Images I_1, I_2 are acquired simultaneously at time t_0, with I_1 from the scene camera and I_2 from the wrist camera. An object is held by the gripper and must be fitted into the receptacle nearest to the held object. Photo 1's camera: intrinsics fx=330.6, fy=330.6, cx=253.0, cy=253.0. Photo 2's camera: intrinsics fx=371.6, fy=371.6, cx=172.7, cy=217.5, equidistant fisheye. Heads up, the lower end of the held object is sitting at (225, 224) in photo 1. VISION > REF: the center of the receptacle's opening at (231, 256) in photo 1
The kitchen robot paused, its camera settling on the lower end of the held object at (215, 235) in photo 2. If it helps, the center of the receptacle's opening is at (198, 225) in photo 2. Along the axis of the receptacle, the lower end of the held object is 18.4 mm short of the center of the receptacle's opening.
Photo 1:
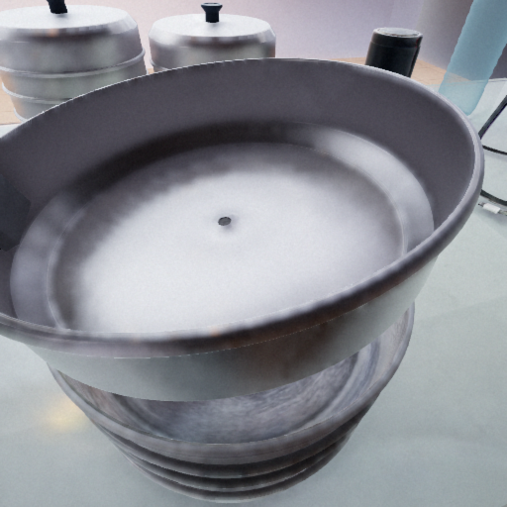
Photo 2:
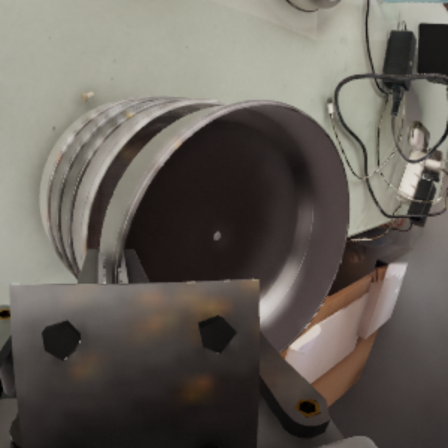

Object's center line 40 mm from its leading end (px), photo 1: (205, 128)
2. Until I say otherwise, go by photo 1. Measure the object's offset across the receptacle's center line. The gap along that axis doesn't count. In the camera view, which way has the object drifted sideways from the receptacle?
To the left
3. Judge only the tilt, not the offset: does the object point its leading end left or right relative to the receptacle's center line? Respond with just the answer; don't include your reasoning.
Right
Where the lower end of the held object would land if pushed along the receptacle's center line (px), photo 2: (196, 226)
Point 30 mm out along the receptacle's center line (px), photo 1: (229, 200)
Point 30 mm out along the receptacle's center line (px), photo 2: (232, 241)
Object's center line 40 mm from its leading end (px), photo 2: (261, 258)
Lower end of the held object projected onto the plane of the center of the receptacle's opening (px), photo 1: (226, 256)
